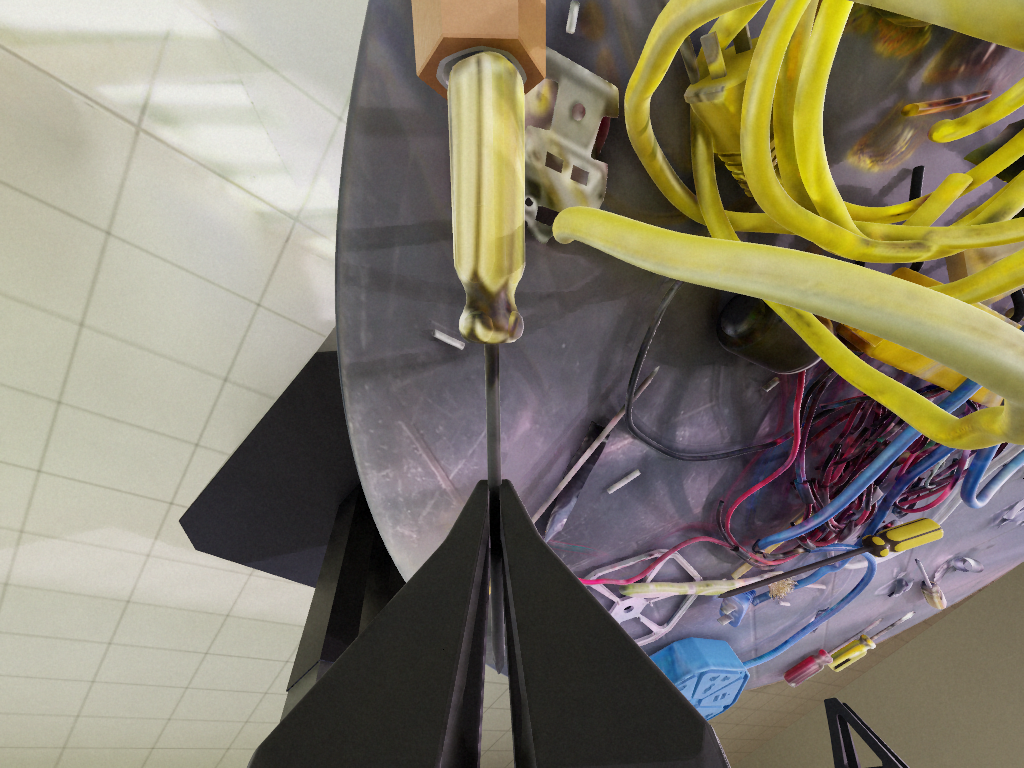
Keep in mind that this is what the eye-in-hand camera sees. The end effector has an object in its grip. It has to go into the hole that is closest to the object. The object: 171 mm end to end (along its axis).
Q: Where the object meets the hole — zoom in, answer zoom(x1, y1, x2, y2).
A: zoom(200, 0, 670, 470)
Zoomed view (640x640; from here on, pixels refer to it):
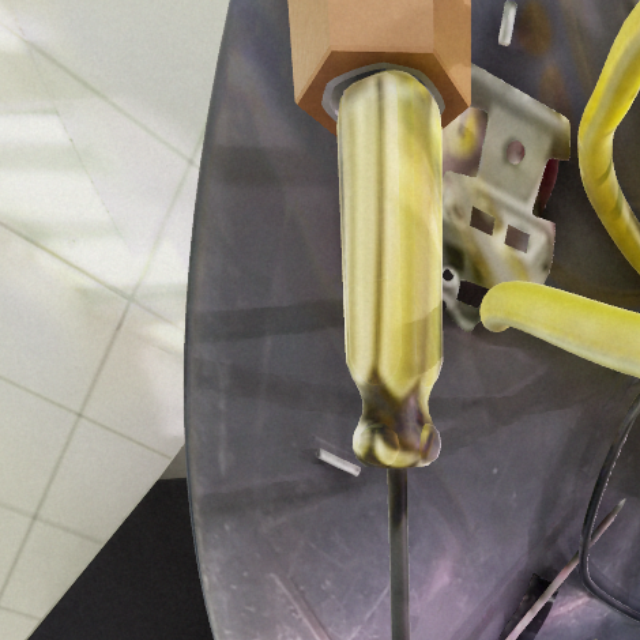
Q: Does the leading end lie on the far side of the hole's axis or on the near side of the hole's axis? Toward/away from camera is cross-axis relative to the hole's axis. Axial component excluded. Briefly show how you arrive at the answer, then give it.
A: Leading end at (388, 89), hole at (383, 106)
Gap along the axis ≈ 0.2 mm
Pushed straight in, it lands at (388, 88)
Its miss has a component of 17.8 px to the near side
Scale that way ≈ 3.58 px/mm
Offset = 17.8 / 3.58 = 5.0 mm
Answer: Near side
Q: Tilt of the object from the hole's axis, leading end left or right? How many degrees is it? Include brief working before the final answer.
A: Leading end at (388, 89)
50 mm back along its center line: (395, 387)
If it were straight, that would be at (398, 388)
The difference has a component of 3.2 px left
At about 5.16 px/mm, that's 3.2 / 5.16 = 0.6 mm
Its rear end leans asin(0.6 / 50) = 1° that way, so its leading end points right
Answer: Right, 1 degree
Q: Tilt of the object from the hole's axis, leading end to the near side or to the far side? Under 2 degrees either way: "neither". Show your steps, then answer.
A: If it were straight, the object would be seen about 61° from end-on
It's seen about 58° from end-on
Its rear end leans 61 - 58 = 3° to the near side, so its leading end points to the far side
Answer: Far side
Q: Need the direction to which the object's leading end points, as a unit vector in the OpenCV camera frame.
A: [-0.01, -0.98, -0.18]
